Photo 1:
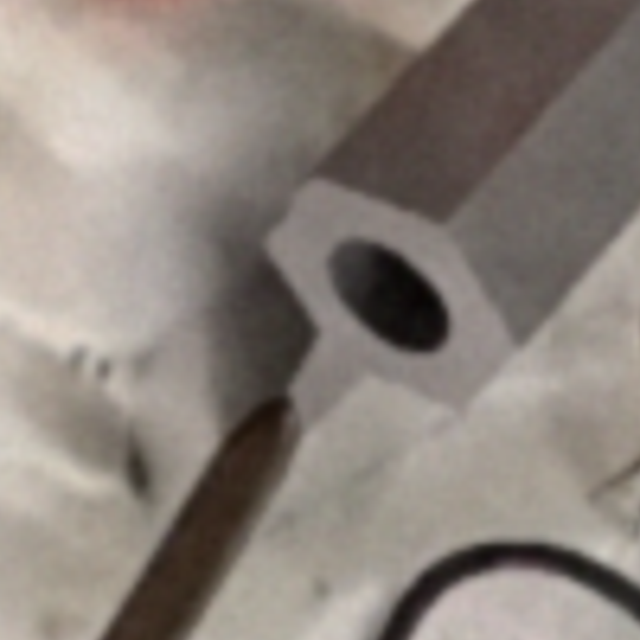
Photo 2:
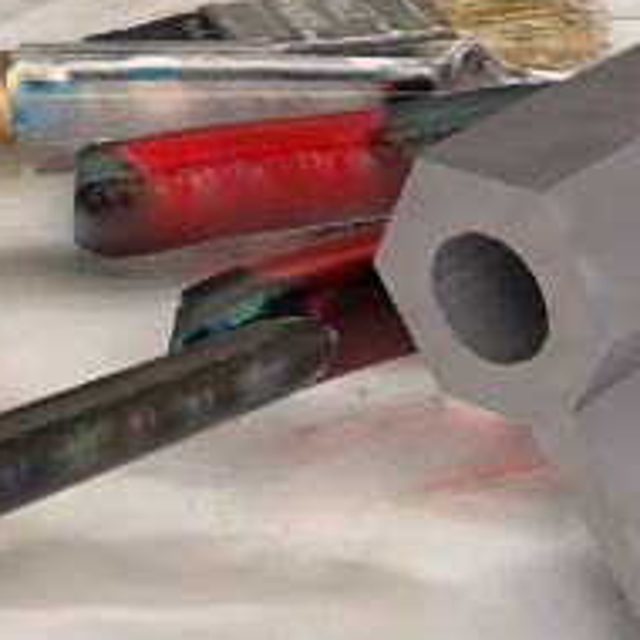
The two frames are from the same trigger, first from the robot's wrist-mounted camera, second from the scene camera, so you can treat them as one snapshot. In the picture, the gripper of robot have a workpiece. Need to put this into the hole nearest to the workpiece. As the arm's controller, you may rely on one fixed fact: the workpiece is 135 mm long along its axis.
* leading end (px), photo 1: (290, 398)
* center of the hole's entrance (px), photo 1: (388, 296)
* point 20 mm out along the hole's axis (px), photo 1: (250, 451)
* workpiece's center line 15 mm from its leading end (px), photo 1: (208, 527)
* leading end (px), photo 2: (331, 337)
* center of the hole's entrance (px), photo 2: (488, 300)
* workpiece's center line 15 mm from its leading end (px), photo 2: (185, 393)
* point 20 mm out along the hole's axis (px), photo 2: (319, 404)
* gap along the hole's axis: 15.9 mm
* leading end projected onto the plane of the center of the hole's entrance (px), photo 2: (465, 259)
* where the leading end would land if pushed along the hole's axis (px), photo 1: (401, 274)
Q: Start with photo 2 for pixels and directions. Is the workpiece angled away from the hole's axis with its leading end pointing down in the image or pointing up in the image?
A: down
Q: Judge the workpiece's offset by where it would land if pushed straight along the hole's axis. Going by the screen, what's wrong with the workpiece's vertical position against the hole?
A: It's high
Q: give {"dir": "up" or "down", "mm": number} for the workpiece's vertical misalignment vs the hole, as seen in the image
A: {"dir": "up", "mm": 3.8}
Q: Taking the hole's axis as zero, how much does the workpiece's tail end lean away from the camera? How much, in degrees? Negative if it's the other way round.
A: -9
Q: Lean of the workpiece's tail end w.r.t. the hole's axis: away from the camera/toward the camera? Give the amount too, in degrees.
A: 9° toward
